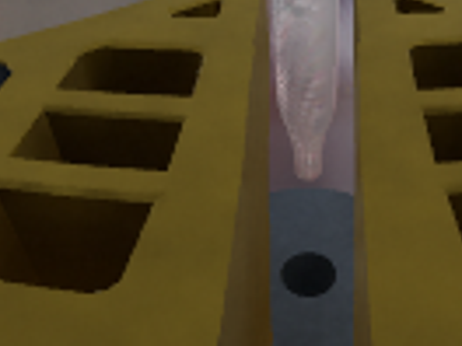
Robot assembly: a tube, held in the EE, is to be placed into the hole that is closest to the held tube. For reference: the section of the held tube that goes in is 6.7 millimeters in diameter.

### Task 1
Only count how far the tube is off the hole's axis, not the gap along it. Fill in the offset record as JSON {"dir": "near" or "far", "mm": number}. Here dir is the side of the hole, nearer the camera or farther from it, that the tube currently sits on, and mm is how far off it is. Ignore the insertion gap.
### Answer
{"dir": "near", "mm": 2.2}
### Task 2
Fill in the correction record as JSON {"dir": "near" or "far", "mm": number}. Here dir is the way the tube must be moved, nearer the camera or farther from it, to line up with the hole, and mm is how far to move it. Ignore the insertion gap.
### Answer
{"dir": "far", "mm": 2.2}
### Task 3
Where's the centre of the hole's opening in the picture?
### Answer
[308, 274]
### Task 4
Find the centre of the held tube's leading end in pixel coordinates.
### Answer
[308, 169]
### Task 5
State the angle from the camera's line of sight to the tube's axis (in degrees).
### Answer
35
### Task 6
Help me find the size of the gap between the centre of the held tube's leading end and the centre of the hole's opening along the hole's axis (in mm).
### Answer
33.8
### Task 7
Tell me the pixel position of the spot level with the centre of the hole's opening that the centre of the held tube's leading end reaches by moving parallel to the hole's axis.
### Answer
[310, 285]
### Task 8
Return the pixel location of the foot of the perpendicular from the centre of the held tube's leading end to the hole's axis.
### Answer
[306, 156]
